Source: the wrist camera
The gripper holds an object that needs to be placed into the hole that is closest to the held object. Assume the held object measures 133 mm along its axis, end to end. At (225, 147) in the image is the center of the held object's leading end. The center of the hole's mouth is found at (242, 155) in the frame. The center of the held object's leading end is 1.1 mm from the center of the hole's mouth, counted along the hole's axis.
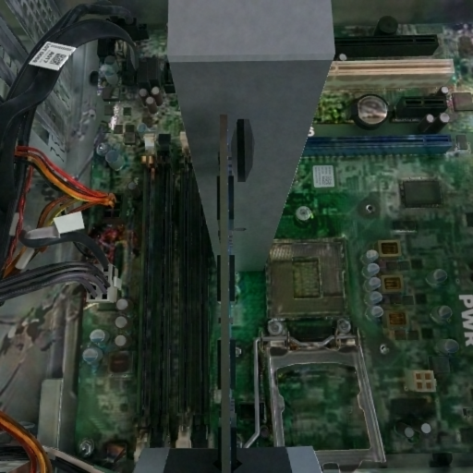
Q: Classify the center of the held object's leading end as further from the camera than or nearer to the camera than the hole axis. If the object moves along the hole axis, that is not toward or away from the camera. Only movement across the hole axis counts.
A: Nearer

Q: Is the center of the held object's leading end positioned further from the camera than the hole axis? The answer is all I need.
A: No

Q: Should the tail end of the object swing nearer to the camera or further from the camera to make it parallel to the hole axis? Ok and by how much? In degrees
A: Nearer, 4 deg
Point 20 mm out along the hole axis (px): (244, 244)
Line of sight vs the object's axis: 68 deg
